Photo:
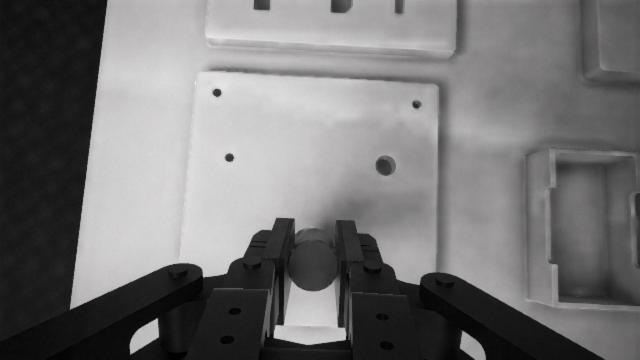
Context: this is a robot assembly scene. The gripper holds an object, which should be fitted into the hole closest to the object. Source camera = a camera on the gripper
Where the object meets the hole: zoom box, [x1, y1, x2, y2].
[260, 180, 360, 280]
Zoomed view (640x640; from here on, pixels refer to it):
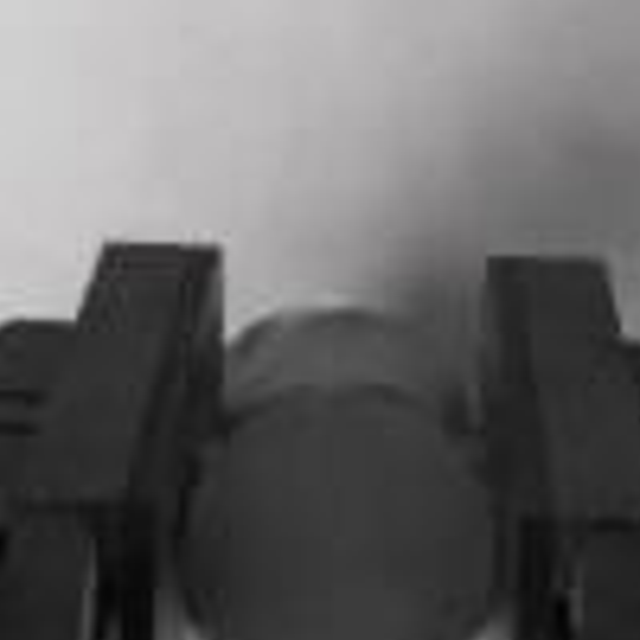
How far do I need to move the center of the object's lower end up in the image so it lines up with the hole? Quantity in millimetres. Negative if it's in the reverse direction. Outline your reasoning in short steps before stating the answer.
Leading end at [349, 429], hole at [318, 430]
Gap along the axis ≈ 2.9 mm
Pushed straight in, it lands at [348, 428]
Its miss has a component of 2.3 px up in the image
Scale that way ≈ 15.0 px/mm
Offset = 2.3 / 15.0 = 0.2 mm
Answer: -0.2
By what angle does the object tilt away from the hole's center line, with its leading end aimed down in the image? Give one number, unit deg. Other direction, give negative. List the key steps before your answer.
Leading end at [349, 429]
30 mm back along its center line: [343, 492]
If it were straight, that would be at [355, 446]
The difference has a component of 45.9 px down in the image
At about 18.33 px/mm, that's 45.9 / 18.33 = 2.5 mm
Its tail end leans asin(2.5 / 30) = 5° that way, so its leading end points up in the image
Answer: -5
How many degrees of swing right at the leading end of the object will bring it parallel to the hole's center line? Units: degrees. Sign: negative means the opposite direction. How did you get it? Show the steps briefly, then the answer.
Leading end at [349, 429]
30 mm back along its center line: [343, 492]
If it were straight, that would be at [355, 446]
The difference has a component of 12.0 px left
At about 18.08 px/mm, that's 12.0 / 18.08 = 0.7 mm
Its tail end leans asin(0.7 / 30) = 1° that way, so its leading end points right
Answer: -1
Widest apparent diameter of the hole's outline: 258 px
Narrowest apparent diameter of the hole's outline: 253 px
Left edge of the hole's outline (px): [190, 430]
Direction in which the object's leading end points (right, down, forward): [0.00, 0.04, 1.00]
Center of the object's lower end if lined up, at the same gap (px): [318, 432]
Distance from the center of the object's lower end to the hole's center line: 2.0 mm
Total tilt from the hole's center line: 5°
